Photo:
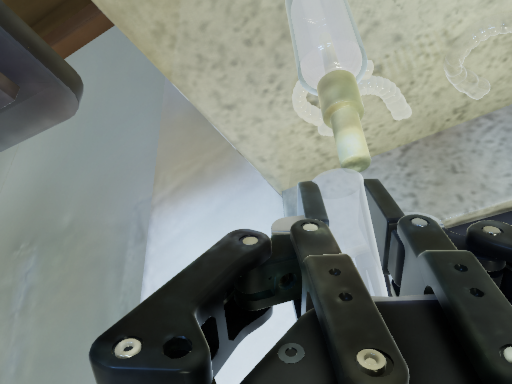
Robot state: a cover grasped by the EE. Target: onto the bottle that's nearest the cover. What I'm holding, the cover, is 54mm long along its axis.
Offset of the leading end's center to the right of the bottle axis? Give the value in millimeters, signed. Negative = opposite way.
-9.2

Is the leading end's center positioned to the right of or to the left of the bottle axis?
left

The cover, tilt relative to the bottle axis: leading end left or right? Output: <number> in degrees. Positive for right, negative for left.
+1

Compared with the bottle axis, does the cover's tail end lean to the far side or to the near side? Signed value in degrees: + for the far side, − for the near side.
+1

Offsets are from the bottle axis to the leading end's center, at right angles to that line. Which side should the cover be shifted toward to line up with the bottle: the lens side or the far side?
the lens side

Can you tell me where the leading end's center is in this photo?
[336, 184]

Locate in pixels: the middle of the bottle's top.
[356, 165]

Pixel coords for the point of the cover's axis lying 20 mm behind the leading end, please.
[344, 227]

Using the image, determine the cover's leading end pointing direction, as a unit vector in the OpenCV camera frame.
[-0.03, -0.82, 0.58]

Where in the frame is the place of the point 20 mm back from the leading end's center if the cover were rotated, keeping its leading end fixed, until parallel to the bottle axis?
[345, 226]

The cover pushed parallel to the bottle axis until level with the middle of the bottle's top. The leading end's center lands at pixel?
[334, 175]

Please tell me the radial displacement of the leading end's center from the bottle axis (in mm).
9.8 mm
